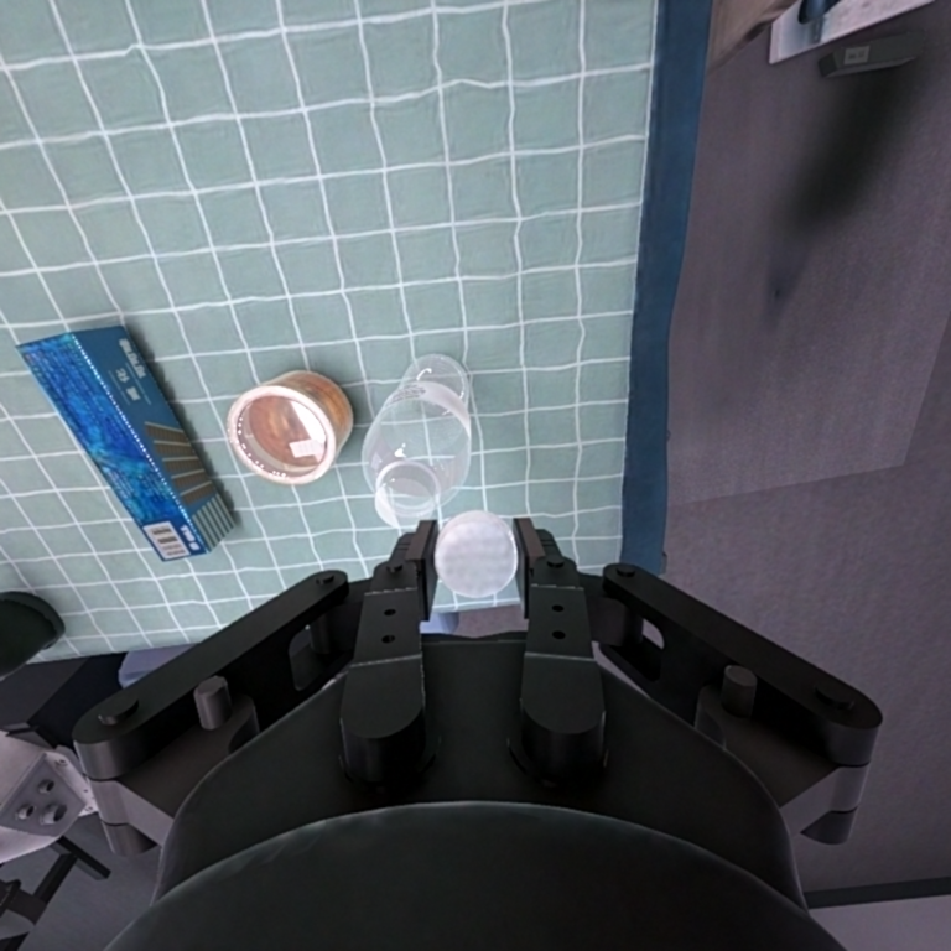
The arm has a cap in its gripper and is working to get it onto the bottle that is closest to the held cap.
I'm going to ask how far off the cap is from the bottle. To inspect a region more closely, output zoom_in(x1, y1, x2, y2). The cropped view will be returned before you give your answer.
zoom_in(350, 380, 650, 680)
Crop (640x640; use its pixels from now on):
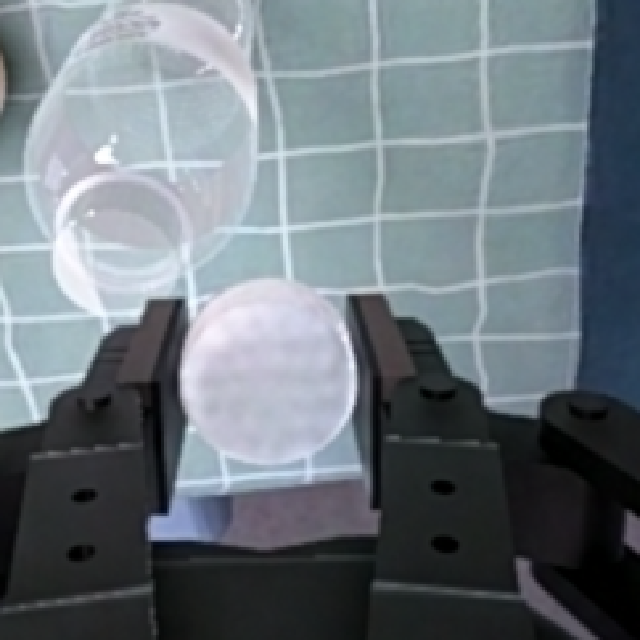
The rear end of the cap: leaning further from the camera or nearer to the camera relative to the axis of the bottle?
Nearer
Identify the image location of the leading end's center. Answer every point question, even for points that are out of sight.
x=267, y=354
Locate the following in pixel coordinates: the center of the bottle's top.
x=115, y=265
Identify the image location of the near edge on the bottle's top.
x=119, y=209
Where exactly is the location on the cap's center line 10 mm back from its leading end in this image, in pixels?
x=268, y=378
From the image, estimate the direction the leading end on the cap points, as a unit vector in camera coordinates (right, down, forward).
[-0.01, -0.23, 0.97]
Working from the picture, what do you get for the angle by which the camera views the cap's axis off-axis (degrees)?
24
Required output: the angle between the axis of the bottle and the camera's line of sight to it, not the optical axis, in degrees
32
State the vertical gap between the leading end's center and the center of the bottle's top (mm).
25.8
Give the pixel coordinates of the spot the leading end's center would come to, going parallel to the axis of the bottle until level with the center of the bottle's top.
x=265, y=280
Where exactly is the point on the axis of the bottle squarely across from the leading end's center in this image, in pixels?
x=95, y=339
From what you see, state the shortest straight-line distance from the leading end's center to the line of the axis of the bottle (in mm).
31.3
